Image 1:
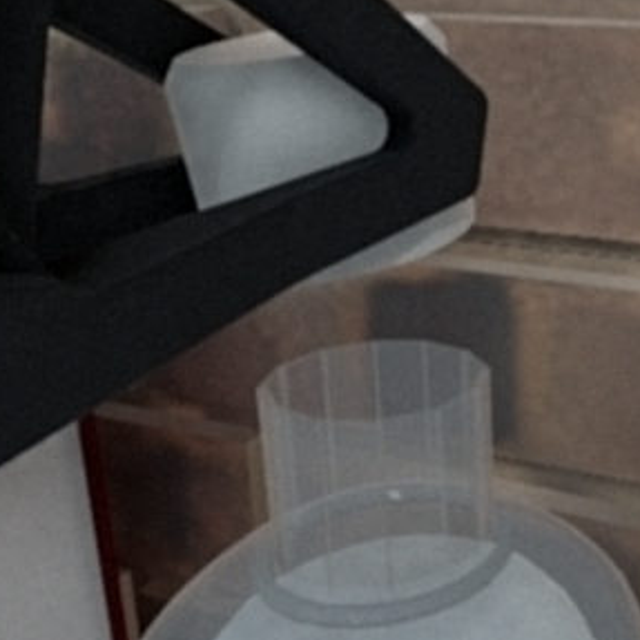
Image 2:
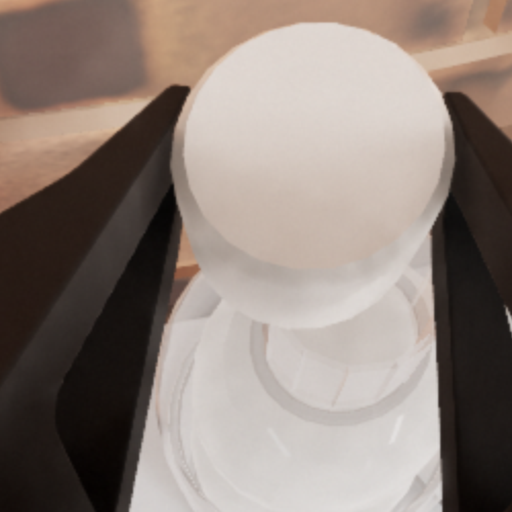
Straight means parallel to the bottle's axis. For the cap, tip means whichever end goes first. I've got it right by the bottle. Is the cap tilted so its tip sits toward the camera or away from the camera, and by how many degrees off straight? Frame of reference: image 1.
Tip away from the camera, 5°

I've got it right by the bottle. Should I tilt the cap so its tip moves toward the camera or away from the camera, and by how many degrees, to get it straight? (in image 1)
Tip toward the camera, 5°

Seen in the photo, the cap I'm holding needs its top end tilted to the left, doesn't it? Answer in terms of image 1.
No

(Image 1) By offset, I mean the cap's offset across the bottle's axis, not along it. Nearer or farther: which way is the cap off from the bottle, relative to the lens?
Farther

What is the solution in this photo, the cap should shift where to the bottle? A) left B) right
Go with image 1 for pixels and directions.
B

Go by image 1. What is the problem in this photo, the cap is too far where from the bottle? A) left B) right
A

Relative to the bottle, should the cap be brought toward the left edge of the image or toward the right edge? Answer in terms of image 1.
It should be brought toward the right edge.
